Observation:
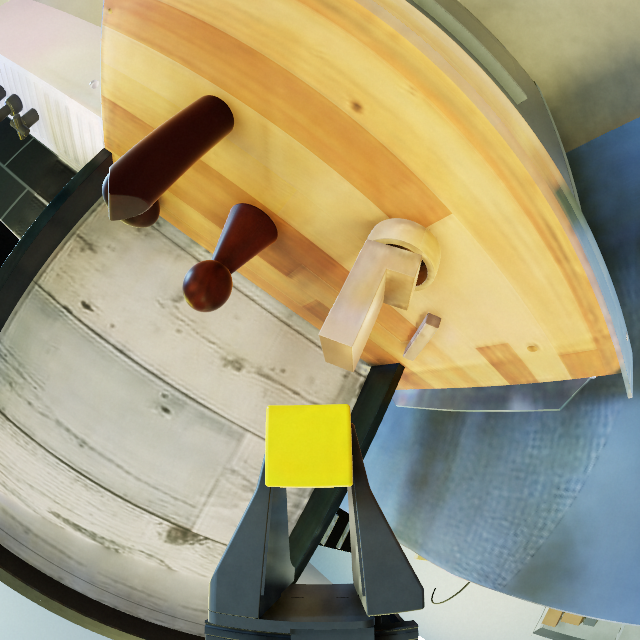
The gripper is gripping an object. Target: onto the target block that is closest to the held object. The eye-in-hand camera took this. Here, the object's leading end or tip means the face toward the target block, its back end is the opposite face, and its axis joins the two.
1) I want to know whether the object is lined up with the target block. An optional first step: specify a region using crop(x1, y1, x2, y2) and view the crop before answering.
crop(200, 290, 410, 500)
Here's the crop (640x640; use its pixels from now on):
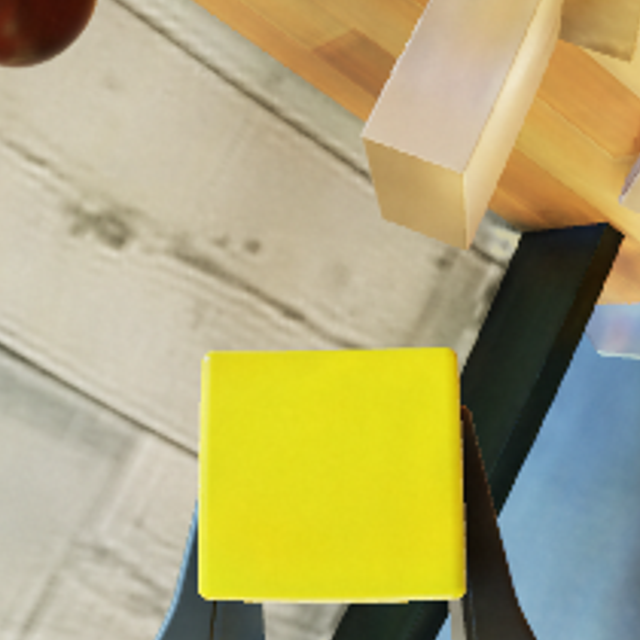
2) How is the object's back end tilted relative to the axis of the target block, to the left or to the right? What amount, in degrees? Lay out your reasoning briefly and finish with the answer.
Leading end at (344, 385)
20 mm back along its center line: (346, 526)
If it were straight, that would be at (282, 512)
The difference has a component of 63.8 px to the right
At about 7.29 px/mm, that's 63.8 / 7.29 = 8.8 mm
Its back end leans asin(8.8 / 20) = 26° that way, so its leading end points to the left
Final answer: 26° right
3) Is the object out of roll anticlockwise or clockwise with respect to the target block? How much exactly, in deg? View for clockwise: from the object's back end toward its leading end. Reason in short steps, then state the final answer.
Across its leading end, its midline runs from (242, 386) to (447, 382)
Matched to the target block, that would run from (244, 387) to (447, 381)
So it's rolled about 5° clockwise
Final answer: 5° clockwise
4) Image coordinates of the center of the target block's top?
(419, 200)
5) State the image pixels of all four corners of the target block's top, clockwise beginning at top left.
(358, 136), (466, 176), (470, 254), (381, 220)
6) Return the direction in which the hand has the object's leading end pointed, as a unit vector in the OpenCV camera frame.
[-0.02, -0.90, 0.43]
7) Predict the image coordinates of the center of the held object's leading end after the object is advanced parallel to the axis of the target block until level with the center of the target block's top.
(426, 214)
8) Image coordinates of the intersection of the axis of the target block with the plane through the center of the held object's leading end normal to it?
(334, 376)
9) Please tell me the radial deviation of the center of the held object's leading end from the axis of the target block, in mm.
4.6
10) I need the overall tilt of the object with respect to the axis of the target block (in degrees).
26
